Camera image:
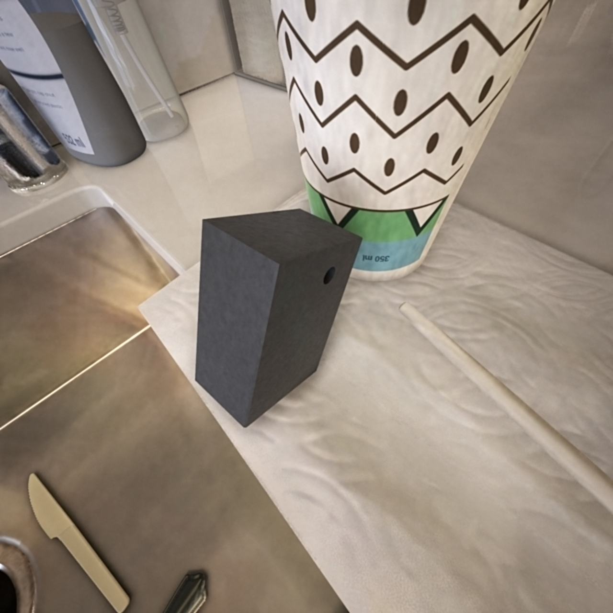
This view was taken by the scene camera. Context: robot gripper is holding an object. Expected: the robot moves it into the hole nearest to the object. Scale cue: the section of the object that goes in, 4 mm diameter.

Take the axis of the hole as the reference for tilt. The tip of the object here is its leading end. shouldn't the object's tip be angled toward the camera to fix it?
yes
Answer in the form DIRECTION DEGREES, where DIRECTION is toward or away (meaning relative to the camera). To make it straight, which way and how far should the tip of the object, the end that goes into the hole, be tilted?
toward 2
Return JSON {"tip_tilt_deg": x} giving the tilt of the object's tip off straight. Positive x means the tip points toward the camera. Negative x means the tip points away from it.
{"tip_tilt_deg": -2}
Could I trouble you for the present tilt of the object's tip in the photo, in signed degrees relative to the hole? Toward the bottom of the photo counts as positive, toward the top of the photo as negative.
-14°
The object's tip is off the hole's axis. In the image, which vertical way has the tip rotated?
Up
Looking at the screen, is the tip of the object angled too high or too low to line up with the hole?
Too high
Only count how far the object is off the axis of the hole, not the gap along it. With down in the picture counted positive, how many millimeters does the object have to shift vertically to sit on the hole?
2.5 mm
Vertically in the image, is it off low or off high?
High
